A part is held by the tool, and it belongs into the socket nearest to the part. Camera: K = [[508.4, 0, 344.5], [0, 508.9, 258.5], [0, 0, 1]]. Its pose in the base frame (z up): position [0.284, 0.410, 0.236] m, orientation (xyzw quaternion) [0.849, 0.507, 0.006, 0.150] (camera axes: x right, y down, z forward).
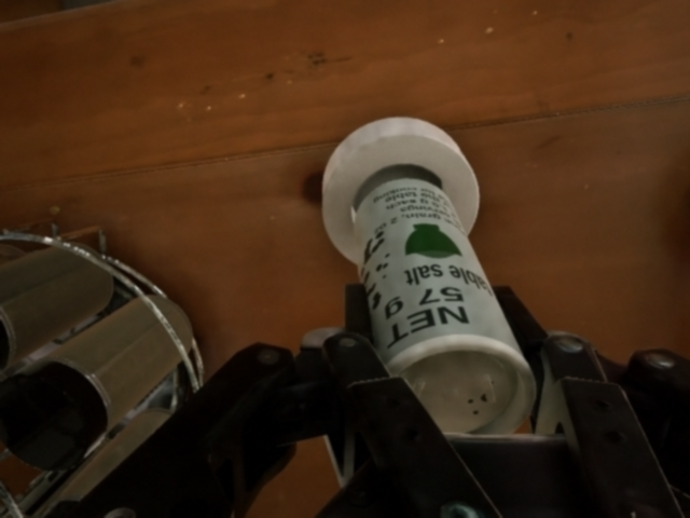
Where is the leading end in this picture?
(403, 223)
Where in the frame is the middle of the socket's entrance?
(400, 209)
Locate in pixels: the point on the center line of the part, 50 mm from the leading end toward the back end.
(423, 297)
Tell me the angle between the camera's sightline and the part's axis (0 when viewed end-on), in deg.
29°
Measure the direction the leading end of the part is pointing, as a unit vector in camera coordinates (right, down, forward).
[-0.03, -0.53, 0.85]
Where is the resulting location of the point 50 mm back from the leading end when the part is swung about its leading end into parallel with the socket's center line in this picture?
(423, 297)
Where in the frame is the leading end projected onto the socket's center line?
(405, 227)
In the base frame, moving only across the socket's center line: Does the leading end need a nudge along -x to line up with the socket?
no
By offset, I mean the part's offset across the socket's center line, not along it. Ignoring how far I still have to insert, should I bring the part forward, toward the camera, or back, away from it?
I should bring it back.
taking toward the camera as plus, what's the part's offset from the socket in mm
+1.8 mm
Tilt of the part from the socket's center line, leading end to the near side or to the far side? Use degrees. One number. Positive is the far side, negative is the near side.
0
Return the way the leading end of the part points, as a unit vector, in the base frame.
[-0.33, 0.00, -0.94]
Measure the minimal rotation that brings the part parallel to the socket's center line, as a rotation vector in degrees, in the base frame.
[0, 0, 0]
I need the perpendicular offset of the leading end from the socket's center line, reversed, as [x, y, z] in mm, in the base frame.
[1.7, -0.2, -0.6]
